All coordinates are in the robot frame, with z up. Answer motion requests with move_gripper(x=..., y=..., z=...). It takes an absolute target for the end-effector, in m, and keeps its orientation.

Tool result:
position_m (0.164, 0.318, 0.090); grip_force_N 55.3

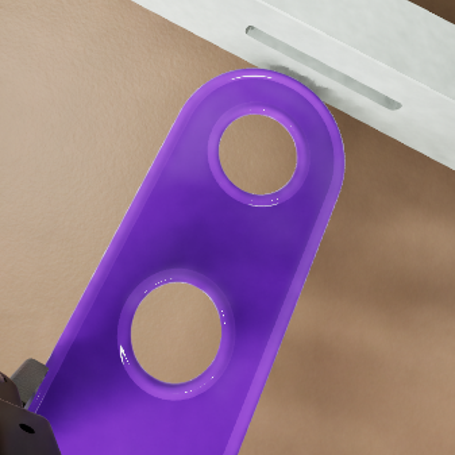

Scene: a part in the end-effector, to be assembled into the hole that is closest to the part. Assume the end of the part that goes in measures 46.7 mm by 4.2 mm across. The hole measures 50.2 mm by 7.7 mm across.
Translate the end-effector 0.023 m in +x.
move_gripper(x=0.187, y=0.318, z=0.090)
